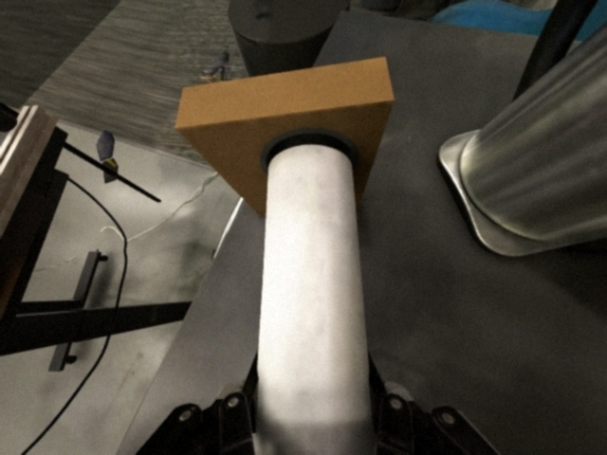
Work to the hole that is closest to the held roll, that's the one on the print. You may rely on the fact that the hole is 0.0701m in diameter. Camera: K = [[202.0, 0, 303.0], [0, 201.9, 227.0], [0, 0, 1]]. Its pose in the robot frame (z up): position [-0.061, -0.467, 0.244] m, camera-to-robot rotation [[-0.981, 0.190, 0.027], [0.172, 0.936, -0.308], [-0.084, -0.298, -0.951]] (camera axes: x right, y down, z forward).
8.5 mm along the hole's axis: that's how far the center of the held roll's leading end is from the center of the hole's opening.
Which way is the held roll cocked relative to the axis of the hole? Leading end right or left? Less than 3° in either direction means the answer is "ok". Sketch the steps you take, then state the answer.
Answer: Leading end at (309, 172)
50 mm back along its center line: (310, 233)
If it were straight, that would be at (312, 233)
The difference has a component of 1.6 px left
At about 1.4 px/mm, that's 1.6 / 1.4 = 1.1 mm
Its tail end leans asin(1.1 / 50) = 1° that way, so its leading end points right
=> ok
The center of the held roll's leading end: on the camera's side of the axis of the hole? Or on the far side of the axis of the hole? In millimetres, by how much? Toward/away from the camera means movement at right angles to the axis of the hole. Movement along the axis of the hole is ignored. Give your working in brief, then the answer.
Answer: Leading end at (309, 172), hole at (309, 165)
Gap along the axis ≈ 8.5 mm
Pushed straight in, it lands at (309, 163)
Its miss has a component of 2.1 px towards the camera
Scale that way ≈ 0.74 px/mm
Offset = 2.1 / 0.74 = 2.8 mm
=> 2.8 mm to the camera's side
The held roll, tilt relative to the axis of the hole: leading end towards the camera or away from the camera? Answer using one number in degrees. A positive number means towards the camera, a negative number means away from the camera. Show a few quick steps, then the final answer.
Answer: If it were straight, the held roll would be seen about 57° from end-on
It's seen about 57° from end-on
Its tail end leans 57 - 57 = 0°
=> 0
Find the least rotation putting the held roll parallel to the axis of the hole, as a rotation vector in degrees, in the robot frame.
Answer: [0, 0, 1]
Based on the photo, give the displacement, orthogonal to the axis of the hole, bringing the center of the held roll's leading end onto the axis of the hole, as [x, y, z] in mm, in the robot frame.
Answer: [0.6, -0.1, -2.8]
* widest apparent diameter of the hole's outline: 87 px
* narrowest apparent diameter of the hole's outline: 53 px
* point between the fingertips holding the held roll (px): (312, 353)
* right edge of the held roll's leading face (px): (351, 171)
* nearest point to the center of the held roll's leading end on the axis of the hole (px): (309, 174)
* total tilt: 1°
